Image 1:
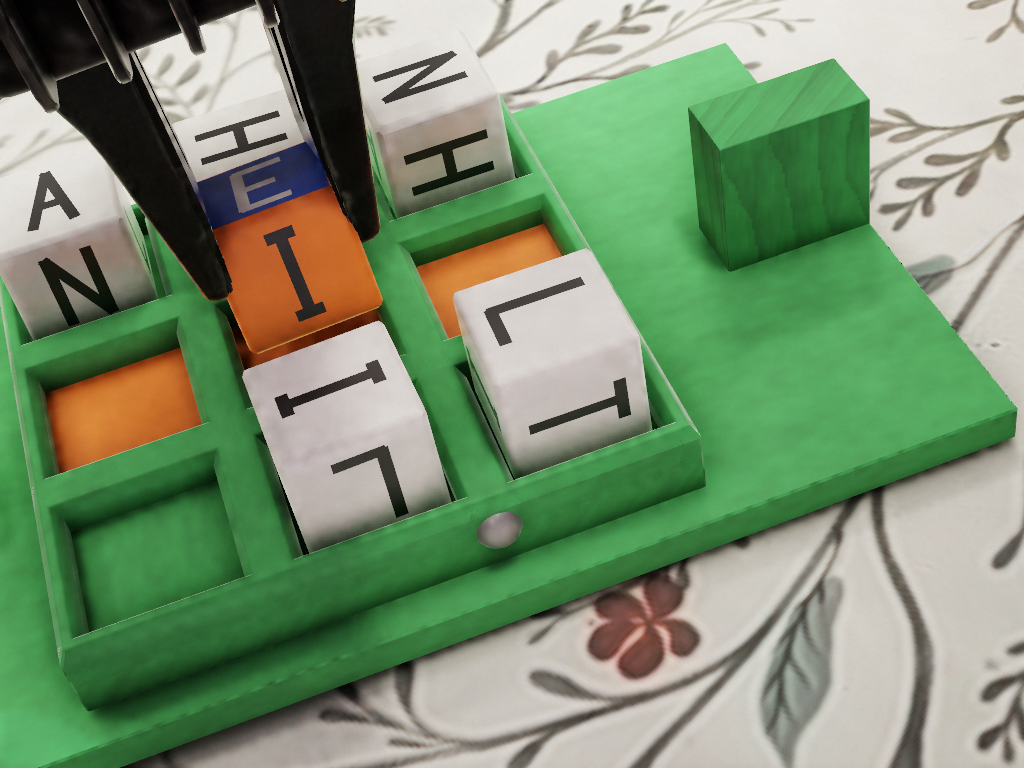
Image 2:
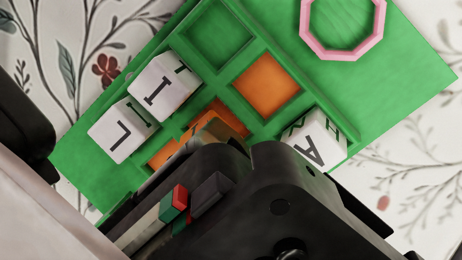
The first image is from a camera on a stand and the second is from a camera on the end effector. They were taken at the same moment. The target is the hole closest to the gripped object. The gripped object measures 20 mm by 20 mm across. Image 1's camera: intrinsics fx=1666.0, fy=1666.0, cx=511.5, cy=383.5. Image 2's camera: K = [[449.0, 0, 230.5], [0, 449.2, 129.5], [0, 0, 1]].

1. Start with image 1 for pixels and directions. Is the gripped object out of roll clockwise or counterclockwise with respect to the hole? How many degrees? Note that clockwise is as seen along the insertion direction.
1° clockwise
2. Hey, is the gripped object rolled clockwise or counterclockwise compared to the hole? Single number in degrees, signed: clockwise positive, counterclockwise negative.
1
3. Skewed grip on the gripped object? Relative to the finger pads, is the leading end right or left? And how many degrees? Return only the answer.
0°
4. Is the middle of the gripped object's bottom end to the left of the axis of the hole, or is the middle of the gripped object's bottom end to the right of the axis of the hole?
Right
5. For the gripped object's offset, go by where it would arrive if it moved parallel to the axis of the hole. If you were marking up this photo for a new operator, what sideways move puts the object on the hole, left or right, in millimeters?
Left, 1.5 mm
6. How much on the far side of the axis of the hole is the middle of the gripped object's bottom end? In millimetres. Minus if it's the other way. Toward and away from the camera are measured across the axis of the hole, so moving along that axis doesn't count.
0.3
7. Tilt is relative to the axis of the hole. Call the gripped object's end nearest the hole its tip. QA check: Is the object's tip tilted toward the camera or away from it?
The tip is tilted 14° toward the camera.
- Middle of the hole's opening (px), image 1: [307, 328]
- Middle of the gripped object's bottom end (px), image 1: [309, 302]
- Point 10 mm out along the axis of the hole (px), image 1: [290, 278]
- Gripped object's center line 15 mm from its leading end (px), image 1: [273, 214]
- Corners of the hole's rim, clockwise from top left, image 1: [215, 304], [362, 255], [404, 352], [247, 406]
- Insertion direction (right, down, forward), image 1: [0.15, 0.69, 0.71]
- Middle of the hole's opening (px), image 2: [216, 131]
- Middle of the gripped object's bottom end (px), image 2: [211, 137]
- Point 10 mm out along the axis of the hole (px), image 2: [210, 139]
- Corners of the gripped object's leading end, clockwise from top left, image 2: [179, 136], [211, 107], [244, 137], [212, 165]
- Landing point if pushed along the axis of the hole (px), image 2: [214, 134]
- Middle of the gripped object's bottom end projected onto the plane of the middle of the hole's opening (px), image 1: [316, 323]
